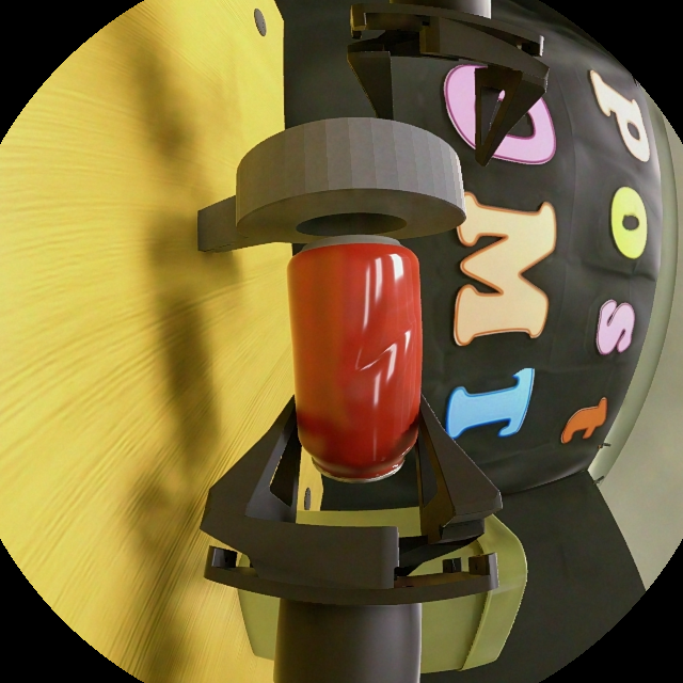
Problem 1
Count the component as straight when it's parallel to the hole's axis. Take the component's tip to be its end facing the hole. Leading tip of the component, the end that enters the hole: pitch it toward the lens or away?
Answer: Toward the lens
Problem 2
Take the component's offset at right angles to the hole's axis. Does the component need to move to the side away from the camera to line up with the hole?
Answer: Yes
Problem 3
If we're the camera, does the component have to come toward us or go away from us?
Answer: away from us
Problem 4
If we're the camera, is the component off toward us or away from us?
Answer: toward us
